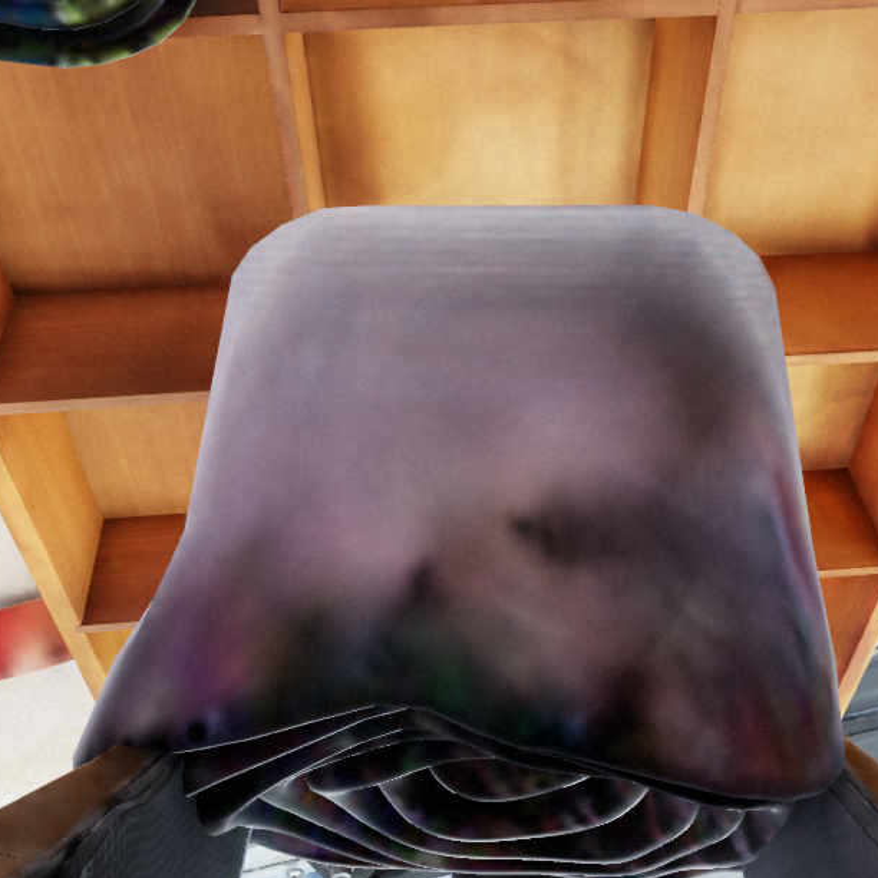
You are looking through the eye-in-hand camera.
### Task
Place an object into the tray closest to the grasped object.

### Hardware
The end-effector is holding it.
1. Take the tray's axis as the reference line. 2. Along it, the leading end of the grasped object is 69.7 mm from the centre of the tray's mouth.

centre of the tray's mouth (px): (501, 222)
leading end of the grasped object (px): (496, 393)
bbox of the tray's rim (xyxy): [281, 10, 719, 385]
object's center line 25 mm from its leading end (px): (493, 530)
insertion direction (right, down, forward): [-0.09, -0.74, 0.67]
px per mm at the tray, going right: 4.7
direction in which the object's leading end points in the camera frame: [0.03, -0.89, 0.46]
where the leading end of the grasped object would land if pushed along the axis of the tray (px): (461, 177)
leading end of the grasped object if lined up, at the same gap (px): (544, 439)
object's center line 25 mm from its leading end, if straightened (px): (514, 503)
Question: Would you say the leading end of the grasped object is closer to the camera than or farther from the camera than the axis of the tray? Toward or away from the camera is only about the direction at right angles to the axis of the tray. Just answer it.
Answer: closer
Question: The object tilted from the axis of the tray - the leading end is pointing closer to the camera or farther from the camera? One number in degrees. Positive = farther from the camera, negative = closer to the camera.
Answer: -14
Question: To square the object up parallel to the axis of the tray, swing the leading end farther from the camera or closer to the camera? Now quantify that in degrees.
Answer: 14° farther
